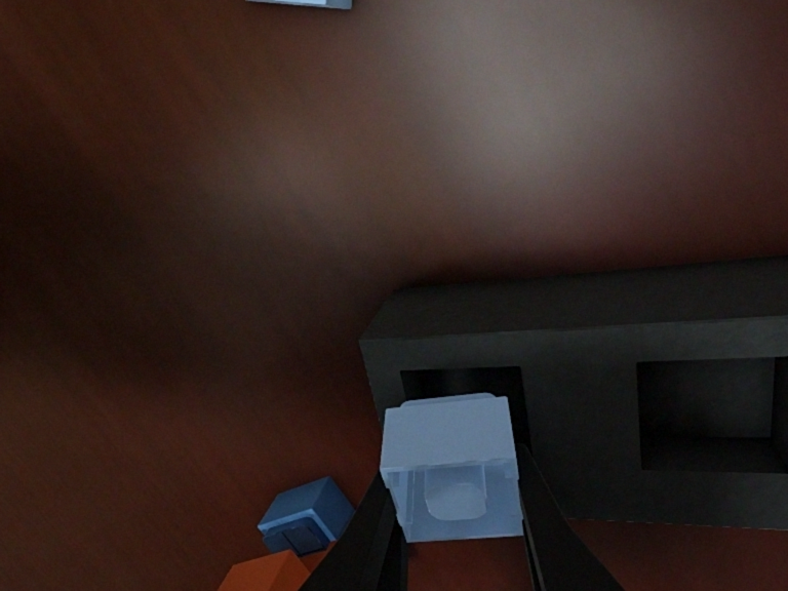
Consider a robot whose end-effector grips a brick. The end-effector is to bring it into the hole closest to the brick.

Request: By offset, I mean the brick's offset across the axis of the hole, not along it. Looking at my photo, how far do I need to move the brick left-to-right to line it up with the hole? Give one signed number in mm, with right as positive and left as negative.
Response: +3.0 mm

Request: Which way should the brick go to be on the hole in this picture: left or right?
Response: right

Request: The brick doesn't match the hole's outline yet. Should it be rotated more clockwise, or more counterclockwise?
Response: It should be rotated more counterclockwise.

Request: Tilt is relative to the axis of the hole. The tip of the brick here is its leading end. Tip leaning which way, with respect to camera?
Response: Toward the camera.

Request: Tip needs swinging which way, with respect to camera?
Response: Away from the camera.

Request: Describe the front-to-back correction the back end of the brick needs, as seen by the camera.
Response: Leaning toward the camera

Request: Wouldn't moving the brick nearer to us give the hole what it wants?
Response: Yes

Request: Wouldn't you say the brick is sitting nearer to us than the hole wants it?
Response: No

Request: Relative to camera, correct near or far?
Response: Near

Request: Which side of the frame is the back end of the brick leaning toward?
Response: Right
